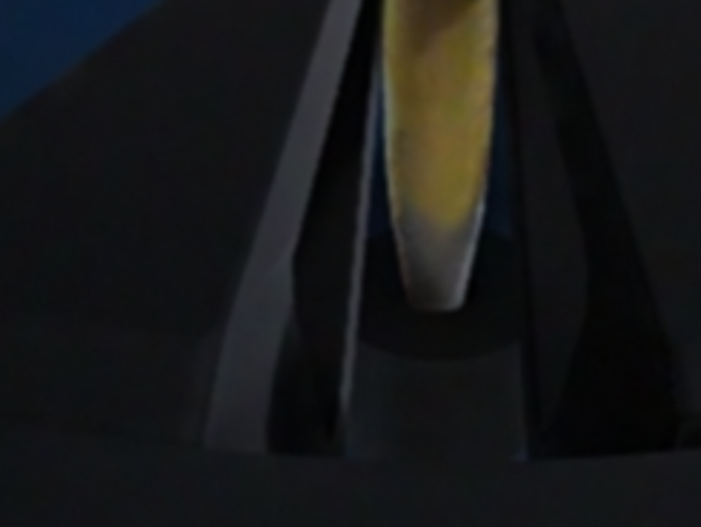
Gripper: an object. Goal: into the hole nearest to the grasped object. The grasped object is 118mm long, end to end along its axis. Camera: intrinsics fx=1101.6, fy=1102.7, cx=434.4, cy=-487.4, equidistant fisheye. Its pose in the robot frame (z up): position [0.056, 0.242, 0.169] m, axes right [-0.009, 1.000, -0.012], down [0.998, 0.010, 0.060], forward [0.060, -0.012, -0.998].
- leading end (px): (434, 300)

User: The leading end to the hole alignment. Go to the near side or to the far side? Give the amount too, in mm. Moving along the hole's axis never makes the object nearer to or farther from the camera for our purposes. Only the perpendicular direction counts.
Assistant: far side, 4.6 mm

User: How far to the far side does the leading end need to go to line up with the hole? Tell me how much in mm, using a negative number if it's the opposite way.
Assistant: 4.6

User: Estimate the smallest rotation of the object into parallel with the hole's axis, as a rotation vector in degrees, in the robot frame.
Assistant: [0, -12, 0]
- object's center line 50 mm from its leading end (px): (438, 77)
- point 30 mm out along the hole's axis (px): (441, 139)

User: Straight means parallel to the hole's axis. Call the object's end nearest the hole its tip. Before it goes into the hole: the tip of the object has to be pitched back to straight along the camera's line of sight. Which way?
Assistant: Toward the lens

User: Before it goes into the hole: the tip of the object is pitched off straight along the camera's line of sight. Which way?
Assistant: Away from the lens

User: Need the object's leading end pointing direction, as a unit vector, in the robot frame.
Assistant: [0.98, 0.00, -0.21]
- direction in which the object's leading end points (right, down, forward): [-0.01, 0.96, 0.27]
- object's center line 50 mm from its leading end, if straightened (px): (438, 27)

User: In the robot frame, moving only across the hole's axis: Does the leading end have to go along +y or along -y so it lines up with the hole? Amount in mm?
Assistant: +y, 0.6 mm
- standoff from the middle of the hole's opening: 1.6 mm

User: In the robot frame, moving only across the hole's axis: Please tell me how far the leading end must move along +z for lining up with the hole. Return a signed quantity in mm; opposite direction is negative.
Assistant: -4.6
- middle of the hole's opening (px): (439, 287)
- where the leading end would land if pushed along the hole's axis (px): (434, 307)
